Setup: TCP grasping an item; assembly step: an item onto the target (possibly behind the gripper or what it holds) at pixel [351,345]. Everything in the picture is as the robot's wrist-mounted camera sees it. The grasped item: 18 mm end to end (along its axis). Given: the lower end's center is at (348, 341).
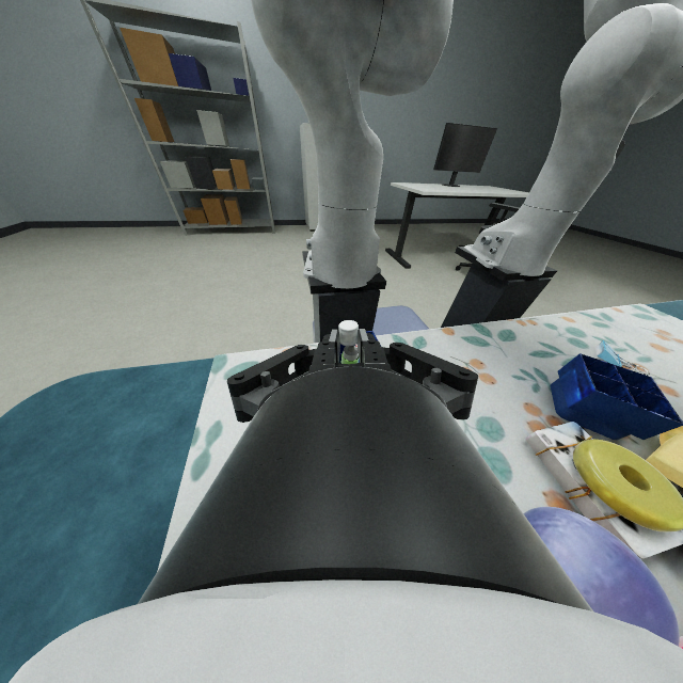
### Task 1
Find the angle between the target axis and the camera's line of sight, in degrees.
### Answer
46

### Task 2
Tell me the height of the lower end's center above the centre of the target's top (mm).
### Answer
4

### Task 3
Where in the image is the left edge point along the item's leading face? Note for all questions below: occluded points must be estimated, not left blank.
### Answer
(339, 340)

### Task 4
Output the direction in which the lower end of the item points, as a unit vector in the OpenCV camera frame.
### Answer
[0.04, 0.82, 0.57]

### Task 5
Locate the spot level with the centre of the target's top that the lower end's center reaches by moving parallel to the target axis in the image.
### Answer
(348, 344)

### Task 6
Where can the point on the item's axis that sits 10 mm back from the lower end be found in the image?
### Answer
(348, 332)
